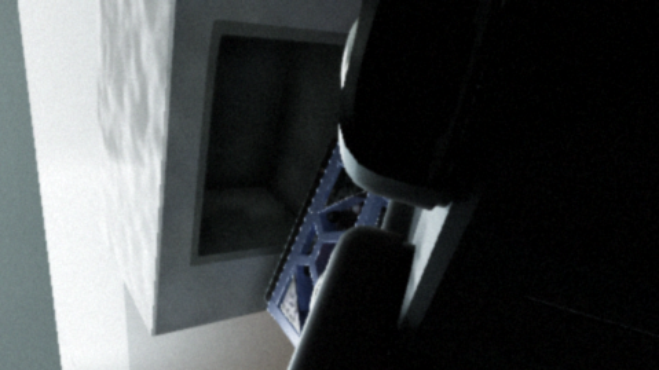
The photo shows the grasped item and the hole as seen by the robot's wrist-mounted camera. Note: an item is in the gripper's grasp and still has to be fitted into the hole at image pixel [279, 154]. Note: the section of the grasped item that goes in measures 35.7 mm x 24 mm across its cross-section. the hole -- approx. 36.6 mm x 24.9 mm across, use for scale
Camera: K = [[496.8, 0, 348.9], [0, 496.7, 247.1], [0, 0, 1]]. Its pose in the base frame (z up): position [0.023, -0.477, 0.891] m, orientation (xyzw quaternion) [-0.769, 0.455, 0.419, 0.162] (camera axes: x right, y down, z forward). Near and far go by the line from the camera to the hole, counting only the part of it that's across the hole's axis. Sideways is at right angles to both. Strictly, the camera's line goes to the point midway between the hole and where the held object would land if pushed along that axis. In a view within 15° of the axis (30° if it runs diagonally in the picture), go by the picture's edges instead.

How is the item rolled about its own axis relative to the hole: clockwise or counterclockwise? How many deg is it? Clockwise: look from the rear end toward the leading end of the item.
13° clockwise
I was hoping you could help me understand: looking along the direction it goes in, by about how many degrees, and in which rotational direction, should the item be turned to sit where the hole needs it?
13° counterclockwise
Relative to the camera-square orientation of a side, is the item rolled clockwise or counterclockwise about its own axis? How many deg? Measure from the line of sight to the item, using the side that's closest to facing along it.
26° counterclockwise
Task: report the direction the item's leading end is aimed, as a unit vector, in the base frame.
[0.00, 1.00, 0.00]
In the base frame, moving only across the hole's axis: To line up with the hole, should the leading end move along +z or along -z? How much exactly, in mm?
15.4 mm +z
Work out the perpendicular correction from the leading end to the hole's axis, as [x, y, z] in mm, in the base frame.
[15.0, 0.0, 15.4]
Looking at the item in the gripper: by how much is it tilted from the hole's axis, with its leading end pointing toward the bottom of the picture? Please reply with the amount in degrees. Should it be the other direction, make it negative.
0
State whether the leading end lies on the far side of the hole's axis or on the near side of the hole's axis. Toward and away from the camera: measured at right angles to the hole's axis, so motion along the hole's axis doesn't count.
Far side
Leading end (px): (338, 226)
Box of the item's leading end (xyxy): [260, 130, 414, 299]
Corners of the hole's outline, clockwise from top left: (220, 26), (366, 48), (319, 239), (195, 257)
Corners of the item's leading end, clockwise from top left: (331, 130), (414, 155), (343, 297), (260, 299)
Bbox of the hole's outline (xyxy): [195, 26, 366, 257]
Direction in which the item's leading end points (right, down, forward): [-0.57, -0.53, 0.63]
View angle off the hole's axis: 38°
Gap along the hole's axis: 1.0 mm
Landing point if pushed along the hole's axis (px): (335, 223)
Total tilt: 0°
